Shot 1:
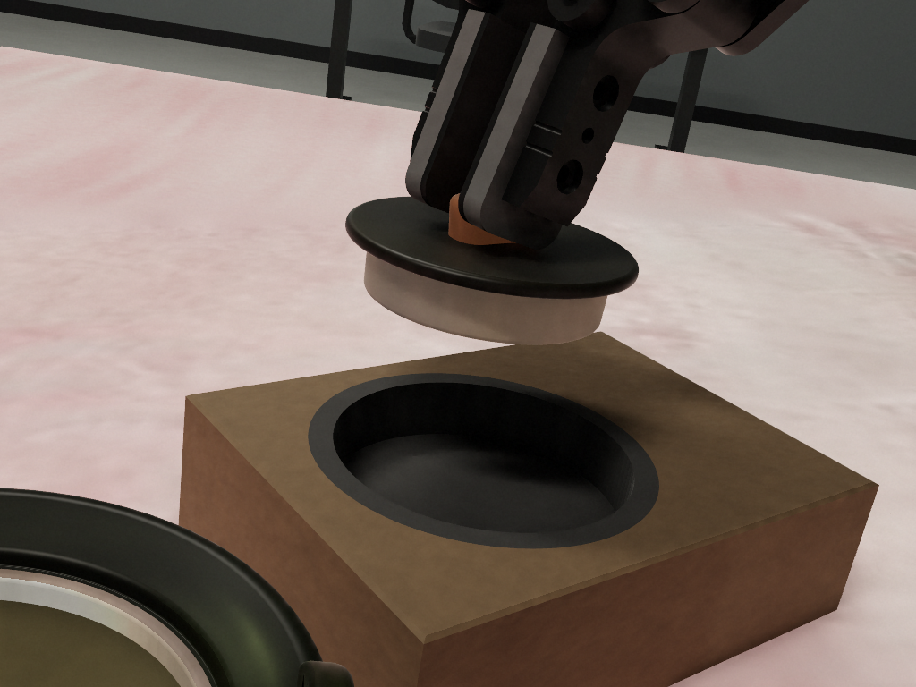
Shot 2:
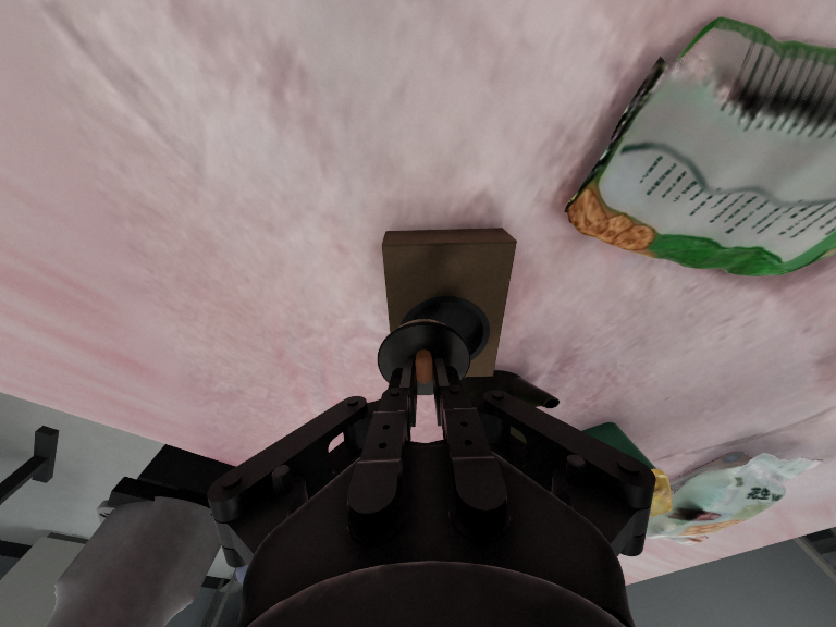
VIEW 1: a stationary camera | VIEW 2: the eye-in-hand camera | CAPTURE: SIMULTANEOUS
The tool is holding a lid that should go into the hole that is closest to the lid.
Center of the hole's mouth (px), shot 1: (484, 448)
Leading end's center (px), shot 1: (482, 300)
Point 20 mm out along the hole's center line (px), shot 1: (500, 356)
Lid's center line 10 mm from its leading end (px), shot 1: (490, 253)
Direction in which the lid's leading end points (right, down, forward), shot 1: [-0.16, 0.92, 0.35]
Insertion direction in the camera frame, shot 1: [-0.15, 0.91, 0.38]
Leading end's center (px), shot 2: (423, 349)
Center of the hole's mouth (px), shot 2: (444, 336)
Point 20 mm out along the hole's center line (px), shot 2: (447, 353)
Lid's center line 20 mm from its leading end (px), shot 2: (424, 369)
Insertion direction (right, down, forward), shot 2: [-0.02, -0.53, 0.85]
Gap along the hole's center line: 24.3 mm
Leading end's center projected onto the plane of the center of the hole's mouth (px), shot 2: (422, 328)
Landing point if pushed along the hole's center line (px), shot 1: (464, 406)
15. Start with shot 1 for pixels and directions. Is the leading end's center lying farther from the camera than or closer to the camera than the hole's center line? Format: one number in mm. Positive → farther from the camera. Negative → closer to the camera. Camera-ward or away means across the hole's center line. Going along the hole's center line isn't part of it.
17.5
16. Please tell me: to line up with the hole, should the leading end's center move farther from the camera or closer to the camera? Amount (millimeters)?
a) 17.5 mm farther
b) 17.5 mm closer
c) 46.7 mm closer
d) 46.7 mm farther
b
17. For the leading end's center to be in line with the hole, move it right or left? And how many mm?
Right, 5.5 mm
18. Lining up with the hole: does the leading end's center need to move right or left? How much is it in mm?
Right, 5.5 mm
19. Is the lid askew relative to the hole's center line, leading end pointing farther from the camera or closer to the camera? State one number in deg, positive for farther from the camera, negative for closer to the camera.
-2
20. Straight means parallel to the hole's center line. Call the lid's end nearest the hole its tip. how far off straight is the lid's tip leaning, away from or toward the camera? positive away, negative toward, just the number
-2°
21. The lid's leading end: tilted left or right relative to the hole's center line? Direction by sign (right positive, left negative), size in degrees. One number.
-1
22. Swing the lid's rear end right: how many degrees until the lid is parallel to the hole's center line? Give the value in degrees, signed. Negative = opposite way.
-1
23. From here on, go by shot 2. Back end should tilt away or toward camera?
away
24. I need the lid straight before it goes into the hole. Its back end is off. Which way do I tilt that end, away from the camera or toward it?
Away from the camera.
